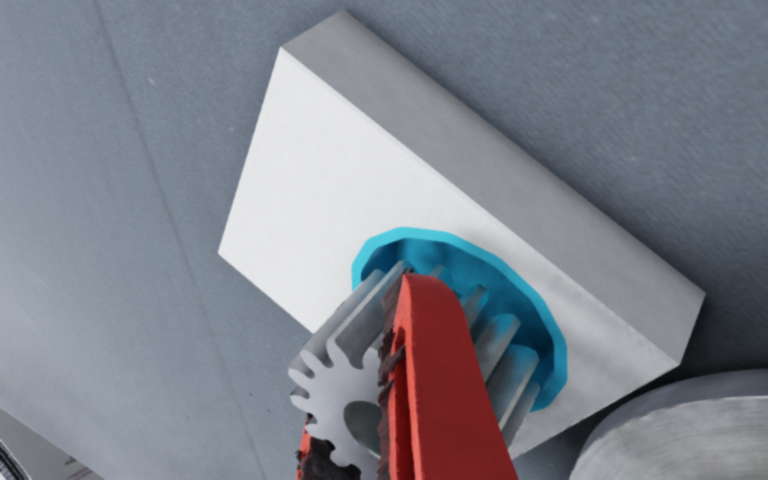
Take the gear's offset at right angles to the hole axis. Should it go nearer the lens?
Yes
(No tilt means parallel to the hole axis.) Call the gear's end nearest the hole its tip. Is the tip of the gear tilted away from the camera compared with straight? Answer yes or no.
yes
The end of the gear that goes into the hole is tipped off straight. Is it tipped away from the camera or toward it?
away
